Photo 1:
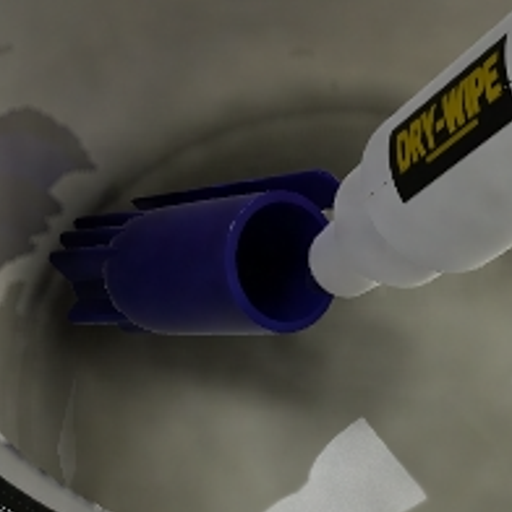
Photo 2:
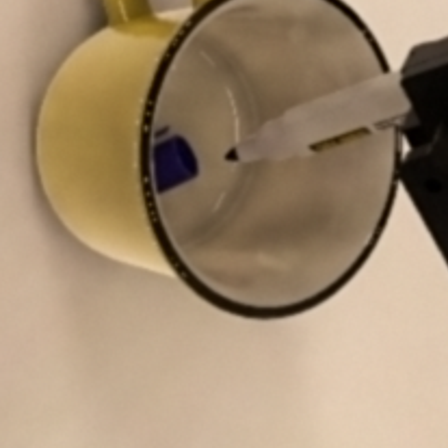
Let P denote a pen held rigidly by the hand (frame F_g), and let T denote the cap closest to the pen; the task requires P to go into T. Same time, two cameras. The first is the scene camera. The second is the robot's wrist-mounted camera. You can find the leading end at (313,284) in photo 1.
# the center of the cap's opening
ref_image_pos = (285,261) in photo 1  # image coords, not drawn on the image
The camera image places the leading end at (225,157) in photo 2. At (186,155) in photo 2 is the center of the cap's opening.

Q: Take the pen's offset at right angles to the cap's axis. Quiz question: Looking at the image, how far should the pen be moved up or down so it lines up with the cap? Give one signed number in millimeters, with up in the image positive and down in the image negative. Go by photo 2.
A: +6.1 mm
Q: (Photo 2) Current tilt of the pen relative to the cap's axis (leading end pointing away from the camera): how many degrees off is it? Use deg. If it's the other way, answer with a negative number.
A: 20
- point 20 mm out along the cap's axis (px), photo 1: (407,252)
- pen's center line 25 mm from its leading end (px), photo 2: (287,136)
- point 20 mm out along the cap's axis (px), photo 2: (240,129)
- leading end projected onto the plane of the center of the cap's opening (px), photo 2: (194,172)
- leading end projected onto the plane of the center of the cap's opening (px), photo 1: (246,289)
